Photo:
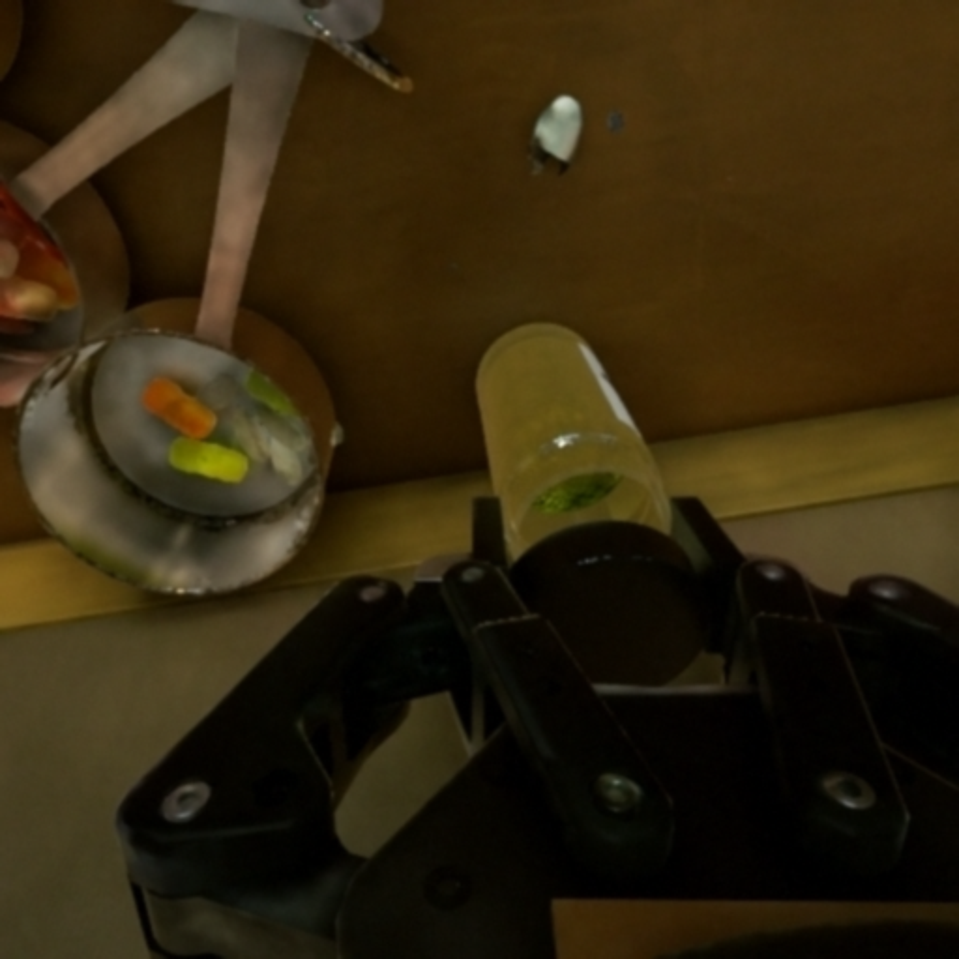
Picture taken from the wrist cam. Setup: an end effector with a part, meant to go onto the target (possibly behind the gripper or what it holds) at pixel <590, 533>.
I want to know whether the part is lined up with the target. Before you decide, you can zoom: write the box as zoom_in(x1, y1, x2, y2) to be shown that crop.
zoom_in(440, 400, 780, 740)
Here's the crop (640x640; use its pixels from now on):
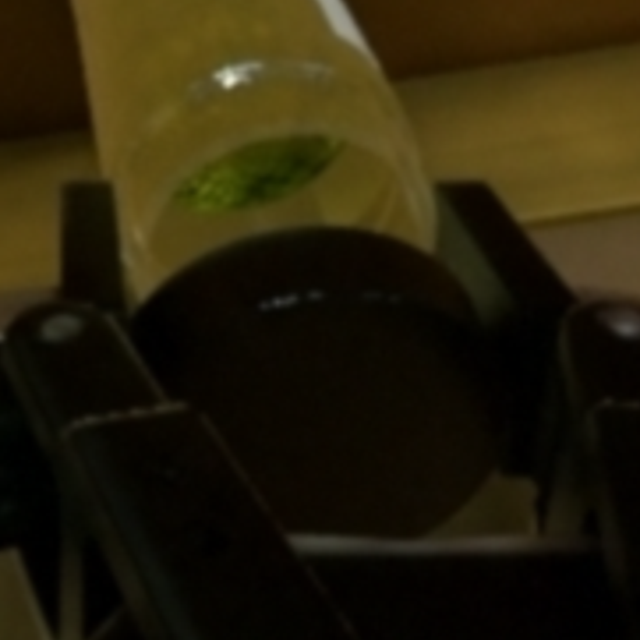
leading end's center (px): [295, 371]
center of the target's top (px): [283, 251]
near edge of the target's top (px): [243, 129]
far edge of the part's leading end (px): [335, 489]
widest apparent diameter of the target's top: 313 px
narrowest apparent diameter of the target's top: 238 px
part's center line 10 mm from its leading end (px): [312, 434]
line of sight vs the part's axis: 45.2°
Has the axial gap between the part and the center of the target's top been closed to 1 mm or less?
no
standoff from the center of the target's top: 13 mm
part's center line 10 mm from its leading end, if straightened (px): [315, 433]
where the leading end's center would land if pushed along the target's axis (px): [271, 298]
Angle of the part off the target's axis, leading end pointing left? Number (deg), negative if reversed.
-1.9
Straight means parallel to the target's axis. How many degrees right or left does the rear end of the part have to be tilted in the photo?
1.9° right.
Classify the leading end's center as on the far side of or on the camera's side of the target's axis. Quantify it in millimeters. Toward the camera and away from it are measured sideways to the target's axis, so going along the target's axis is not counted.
7 mm to the far side
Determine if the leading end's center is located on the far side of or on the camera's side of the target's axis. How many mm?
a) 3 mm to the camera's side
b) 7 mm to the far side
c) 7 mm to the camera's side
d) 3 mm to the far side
b
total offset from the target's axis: 8 mm
